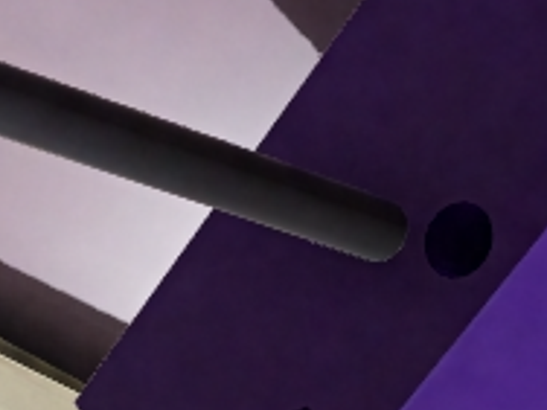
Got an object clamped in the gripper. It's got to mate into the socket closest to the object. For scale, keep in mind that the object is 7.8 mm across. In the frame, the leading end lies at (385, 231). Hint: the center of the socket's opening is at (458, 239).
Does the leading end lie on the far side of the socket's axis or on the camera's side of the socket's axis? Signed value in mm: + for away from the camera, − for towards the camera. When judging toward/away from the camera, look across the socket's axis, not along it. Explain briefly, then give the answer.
Leading end at (385, 231), socket at (458, 239)
Gap along the axis ≈ 5.8 mm
Pushed straight in, it lands at (418, 244)
Its miss has a component of 34.9 px away from the camera
Scale that way ≈ 6.82 px/mm
Offset = 34.9 / 6.82 = 5.1 mm
So: +5.1
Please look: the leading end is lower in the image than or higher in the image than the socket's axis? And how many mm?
2.1 mm lower
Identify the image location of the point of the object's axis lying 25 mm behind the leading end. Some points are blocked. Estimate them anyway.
(232, 179)
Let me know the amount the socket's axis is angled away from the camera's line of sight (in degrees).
42
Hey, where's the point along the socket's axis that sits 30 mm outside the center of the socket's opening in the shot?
(274, 172)
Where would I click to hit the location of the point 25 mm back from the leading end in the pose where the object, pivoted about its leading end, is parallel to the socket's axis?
(232, 176)
